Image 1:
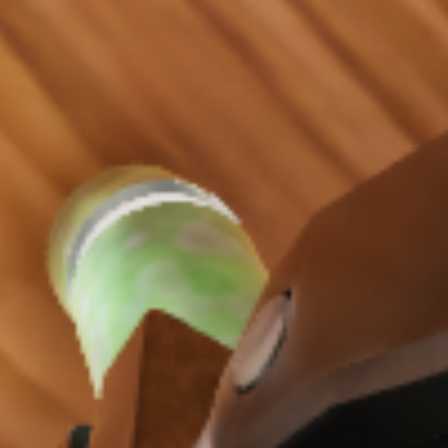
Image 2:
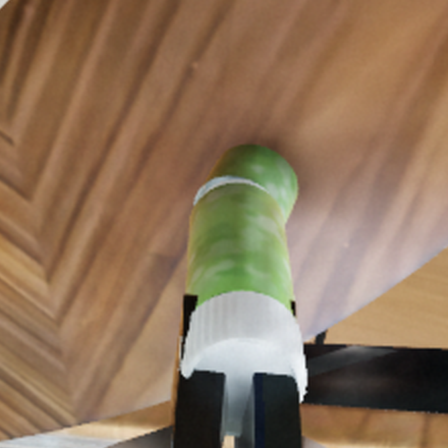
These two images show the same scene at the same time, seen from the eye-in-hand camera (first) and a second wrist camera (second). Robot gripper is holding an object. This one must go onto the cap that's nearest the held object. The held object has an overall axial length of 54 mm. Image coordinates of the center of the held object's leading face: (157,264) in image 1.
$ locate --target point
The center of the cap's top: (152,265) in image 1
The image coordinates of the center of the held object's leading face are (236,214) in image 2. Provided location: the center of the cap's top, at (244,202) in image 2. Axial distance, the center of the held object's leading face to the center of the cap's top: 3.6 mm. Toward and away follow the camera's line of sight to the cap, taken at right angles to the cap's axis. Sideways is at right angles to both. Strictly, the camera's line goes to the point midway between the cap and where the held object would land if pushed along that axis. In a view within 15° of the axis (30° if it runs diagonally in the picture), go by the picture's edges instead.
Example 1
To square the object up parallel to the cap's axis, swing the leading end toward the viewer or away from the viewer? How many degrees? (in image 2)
13 degrees toward
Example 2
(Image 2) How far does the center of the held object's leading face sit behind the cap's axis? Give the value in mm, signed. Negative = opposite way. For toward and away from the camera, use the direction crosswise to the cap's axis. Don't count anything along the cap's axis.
0.7
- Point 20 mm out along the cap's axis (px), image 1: (199,305)
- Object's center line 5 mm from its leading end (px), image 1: (167,290)
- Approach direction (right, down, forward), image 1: [-0.26, 0.01, 0.97]
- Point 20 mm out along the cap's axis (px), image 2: (213,261)
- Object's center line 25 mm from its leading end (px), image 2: (237,282)
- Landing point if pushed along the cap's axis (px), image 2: (241,204)
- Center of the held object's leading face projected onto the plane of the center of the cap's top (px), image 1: (149,258)
